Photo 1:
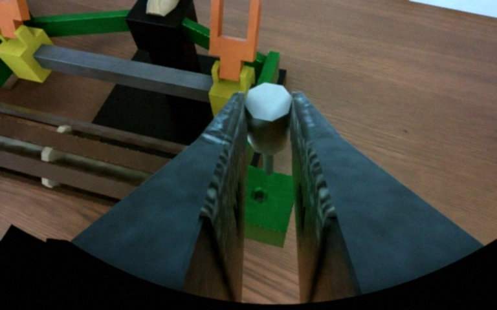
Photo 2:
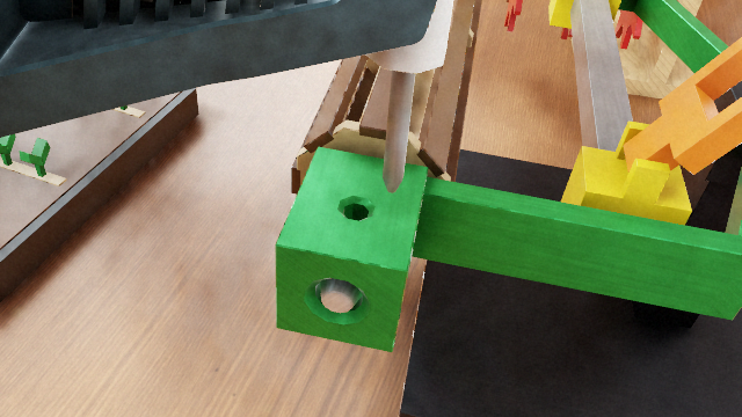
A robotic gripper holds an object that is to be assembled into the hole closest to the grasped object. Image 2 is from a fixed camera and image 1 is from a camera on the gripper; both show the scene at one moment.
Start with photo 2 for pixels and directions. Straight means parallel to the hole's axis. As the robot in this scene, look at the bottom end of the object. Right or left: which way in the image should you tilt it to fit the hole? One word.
left
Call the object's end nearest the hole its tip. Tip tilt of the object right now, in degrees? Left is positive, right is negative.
-2°
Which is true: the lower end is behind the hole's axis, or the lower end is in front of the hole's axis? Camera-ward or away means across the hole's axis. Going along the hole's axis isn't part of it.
In front
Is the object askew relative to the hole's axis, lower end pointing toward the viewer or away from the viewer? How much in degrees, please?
Toward, 1 degree
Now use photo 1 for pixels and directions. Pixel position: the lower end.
(268, 174)
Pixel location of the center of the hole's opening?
(259, 195)
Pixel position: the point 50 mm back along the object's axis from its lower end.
(268, 108)
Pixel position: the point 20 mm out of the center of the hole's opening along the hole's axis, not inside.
(258, 176)
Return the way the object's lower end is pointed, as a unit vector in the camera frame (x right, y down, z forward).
[0.06, 0.47, 0.88]
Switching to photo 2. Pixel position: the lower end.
(391, 191)
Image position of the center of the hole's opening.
(356, 208)
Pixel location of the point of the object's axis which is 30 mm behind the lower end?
(404, 63)
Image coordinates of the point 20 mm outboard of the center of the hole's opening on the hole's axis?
(363, 135)
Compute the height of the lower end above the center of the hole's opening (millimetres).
9 mm
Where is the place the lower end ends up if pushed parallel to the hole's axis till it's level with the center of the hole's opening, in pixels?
(387, 222)
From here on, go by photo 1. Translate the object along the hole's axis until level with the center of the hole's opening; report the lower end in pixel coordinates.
(268, 182)
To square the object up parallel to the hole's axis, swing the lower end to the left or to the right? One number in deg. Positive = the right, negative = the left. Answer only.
-1
